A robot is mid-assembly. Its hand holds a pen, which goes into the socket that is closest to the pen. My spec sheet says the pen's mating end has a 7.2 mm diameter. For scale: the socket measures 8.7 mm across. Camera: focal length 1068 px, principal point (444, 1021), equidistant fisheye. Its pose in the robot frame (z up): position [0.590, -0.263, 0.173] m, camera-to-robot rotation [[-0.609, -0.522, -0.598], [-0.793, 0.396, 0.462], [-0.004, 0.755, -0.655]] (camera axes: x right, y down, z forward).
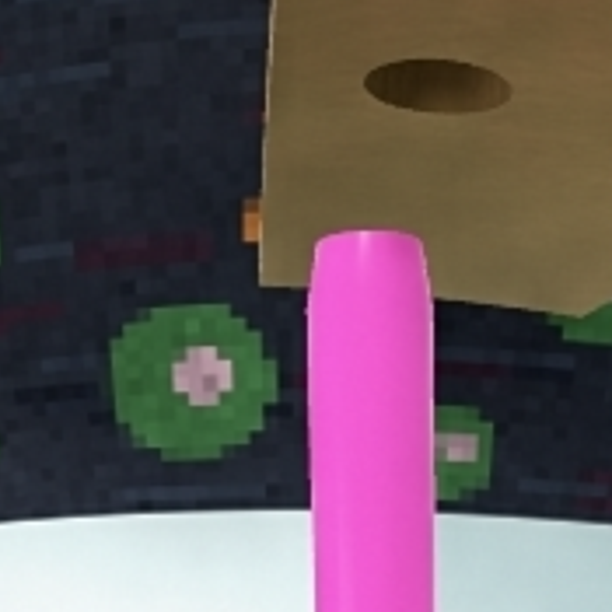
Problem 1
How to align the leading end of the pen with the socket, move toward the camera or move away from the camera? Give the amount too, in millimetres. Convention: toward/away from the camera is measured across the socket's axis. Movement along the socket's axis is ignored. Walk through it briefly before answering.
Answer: Leading end at (368, 243), socket at (438, 87)
Gap along the axis ≈ 11.1 mm
Pushed straight in, it lands at (384, 82)
Its miss has a component of 1.1 px toward the camera
Scale that way ≈ 6.21 px/mm
Offset = 1.1 / 6.21 = 0.2 mm
=> away, 0.2 mm

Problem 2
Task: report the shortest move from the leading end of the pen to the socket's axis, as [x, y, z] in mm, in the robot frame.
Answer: [-2.2, -2.2, -0.3]

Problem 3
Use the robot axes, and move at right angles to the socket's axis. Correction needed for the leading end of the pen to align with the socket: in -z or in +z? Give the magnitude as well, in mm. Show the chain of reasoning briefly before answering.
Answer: Move right ≈ 3.1 mm, along [-0.68, -0.73, -0.03]
Move away from the camera ≈ 0.2 mm, along [-0.27, 0.29, -0.92]
z: 3.1 × -0.03 + 0.2 × -0.92 = -0.3 mm
=> -z, 0.3 mm

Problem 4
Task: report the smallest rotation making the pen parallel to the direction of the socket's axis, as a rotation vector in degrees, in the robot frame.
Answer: [0, 2, -5]

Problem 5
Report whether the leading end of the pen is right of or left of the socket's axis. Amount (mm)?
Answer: left, 3.1 mm

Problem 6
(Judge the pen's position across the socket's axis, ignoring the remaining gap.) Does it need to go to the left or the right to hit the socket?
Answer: right
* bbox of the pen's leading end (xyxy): [312, 229, 424, 255]
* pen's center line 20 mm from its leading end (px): (374, 565)
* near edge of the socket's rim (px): (442, 59)
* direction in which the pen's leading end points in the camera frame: [-0.01, -0.89, -0.46]
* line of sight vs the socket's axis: 66°
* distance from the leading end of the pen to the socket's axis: 3.1 mm
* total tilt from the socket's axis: 5°
